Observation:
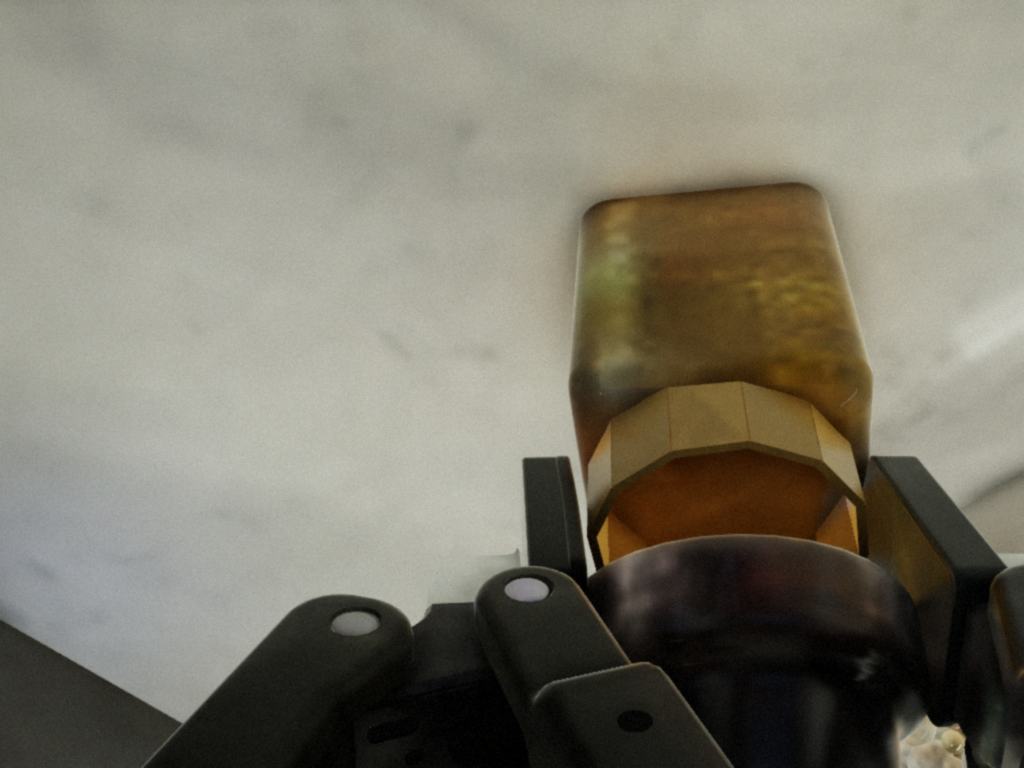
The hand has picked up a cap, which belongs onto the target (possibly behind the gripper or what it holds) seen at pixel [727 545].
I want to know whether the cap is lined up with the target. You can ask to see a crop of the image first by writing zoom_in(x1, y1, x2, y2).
zoom_in(530, 270, 990, 730)
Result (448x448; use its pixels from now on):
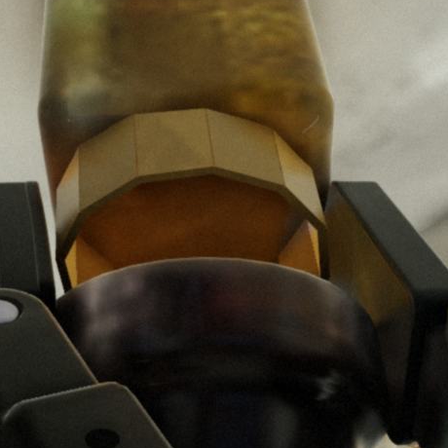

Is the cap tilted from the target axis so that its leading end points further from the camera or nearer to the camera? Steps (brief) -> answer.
If it were straight, the cap would be seen about 50° from end-on
It's seen about 61° from end-on
Its tail end leans 61 - 50 = 11° further from the camera, so its leading end points nearer to the camera
Answer: nearer

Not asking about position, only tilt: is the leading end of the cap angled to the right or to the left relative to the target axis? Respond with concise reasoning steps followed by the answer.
Leading end at x=198, y=334
10 mm back along its center line: x=204, y=401
If it were straight, that would be at x=205, y=394
The difference has a component of 2.5 px to the left
At about 7.7 px/mm, that's 2.5 / 7.7 = 0.3 mm
Its tail end leans asin(0.3 / 10) = 2° that way, so its leading end points to the right
Answer: right

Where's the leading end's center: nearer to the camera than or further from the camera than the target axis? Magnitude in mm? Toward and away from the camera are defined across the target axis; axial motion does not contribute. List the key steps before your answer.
Leading end at x=198, y=334, target at x=192, y=268
Gap along the axis ≈ 9.3 mm
Pushed straight on, it lands at x=193, y=284
Its miss has a component of 16.1 px further from the camera
Scale that way ≈ 4.78 px/mm
Offset = 16.1 / 4.78 = 3.4 mm
Answer: further, 3.4 mm

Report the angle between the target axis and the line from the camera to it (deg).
47°
